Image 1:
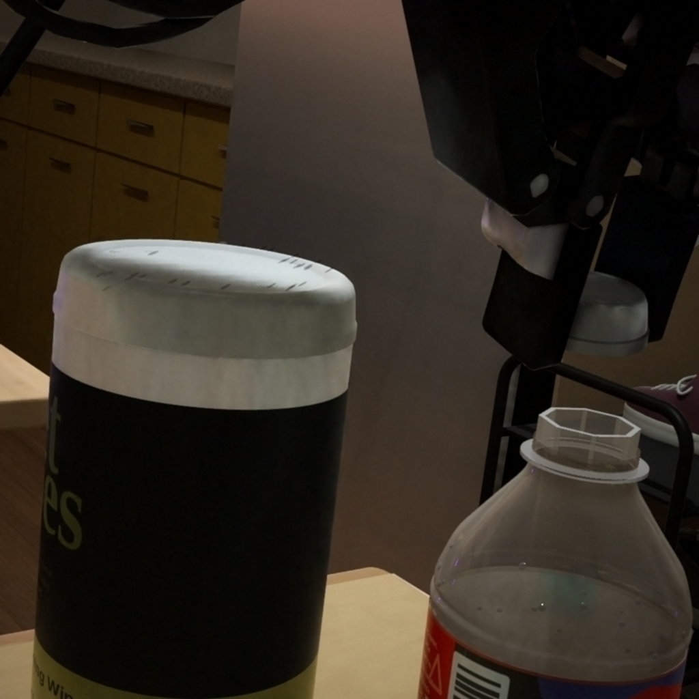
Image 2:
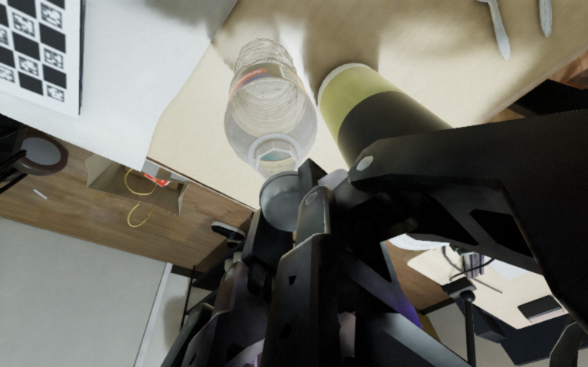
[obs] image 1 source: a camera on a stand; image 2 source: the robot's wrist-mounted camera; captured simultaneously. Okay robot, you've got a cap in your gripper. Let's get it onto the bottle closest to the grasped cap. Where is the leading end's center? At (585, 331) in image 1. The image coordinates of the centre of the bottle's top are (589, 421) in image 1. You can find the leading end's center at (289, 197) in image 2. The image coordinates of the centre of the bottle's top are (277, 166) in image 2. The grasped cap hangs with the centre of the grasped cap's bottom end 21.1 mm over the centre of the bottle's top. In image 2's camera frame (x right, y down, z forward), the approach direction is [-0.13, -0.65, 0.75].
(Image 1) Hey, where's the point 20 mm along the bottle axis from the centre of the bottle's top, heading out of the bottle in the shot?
(603, 341)

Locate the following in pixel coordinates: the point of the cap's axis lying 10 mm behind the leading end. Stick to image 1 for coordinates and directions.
(592, 293)

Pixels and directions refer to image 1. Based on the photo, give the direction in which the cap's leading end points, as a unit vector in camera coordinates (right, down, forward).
[-0.10, 0.91, 0.40]

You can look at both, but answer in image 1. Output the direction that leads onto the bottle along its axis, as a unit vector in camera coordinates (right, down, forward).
[-0.12, 0.97, 0.24]

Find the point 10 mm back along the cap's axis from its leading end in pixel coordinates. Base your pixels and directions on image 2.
(291, 209)

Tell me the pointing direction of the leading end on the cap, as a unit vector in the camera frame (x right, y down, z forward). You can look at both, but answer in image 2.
[-0.11, -0.51, 0.85]

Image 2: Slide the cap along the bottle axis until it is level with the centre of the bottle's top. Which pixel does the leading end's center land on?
(285, 171)

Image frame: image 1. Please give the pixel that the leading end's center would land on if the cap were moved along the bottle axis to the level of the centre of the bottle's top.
(571, 414)

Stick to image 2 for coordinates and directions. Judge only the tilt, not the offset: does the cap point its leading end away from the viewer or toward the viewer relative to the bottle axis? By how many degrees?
10° away

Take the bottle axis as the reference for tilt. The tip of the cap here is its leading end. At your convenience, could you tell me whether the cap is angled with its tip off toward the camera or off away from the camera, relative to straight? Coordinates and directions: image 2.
Away

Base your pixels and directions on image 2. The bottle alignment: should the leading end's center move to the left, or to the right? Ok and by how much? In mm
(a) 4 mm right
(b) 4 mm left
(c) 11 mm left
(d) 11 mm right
b

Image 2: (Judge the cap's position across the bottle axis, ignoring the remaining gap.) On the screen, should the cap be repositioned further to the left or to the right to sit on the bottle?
It should be repositioned further to the left.

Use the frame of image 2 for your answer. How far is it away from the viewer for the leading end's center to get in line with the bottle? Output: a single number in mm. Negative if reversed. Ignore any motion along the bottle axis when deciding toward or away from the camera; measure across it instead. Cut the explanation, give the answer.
-4

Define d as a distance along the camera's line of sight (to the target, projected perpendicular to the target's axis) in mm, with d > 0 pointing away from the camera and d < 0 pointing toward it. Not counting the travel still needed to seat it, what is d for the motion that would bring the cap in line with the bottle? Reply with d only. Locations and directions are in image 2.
-4
